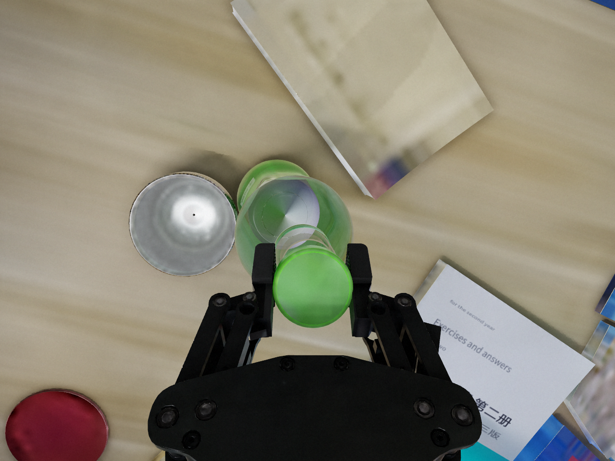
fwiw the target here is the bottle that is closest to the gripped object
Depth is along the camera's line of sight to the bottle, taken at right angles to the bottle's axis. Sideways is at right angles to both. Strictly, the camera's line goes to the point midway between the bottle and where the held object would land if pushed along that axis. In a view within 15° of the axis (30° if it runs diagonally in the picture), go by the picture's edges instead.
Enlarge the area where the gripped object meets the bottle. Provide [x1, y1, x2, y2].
[190, 210, 350, 370]
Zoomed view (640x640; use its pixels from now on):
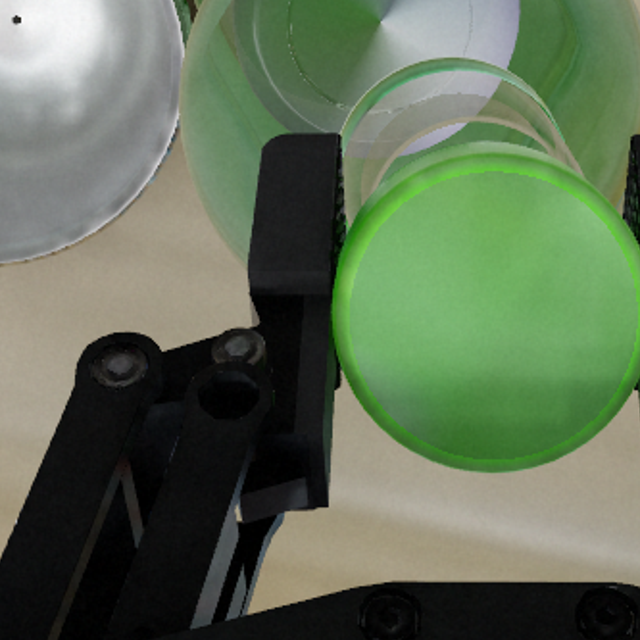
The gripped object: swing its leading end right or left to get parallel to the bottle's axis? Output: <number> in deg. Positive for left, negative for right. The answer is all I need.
1
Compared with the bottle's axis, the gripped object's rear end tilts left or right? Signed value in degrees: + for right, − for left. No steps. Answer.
-1
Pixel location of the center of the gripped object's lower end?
x=485, y=290
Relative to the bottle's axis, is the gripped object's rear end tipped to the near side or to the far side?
Near side
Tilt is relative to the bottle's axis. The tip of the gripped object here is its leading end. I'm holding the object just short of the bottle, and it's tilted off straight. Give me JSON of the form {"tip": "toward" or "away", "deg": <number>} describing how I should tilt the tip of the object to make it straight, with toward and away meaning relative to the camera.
{"tip": "toward", "deg": 13}
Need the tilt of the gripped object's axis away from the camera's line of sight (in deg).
7°
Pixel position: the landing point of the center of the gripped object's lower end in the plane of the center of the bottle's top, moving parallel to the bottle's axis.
x=478, y=272
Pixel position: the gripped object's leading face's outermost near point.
x=431, y=150
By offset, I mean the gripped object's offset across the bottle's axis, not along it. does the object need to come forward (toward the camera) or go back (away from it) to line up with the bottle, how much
forward, 5.3 mm
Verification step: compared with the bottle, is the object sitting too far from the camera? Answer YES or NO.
YES
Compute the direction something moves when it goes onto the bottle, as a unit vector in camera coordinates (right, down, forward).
[-0.11, -0.20, 0.97]
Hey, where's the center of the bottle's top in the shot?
x=473, y=223
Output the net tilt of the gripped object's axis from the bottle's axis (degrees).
13°
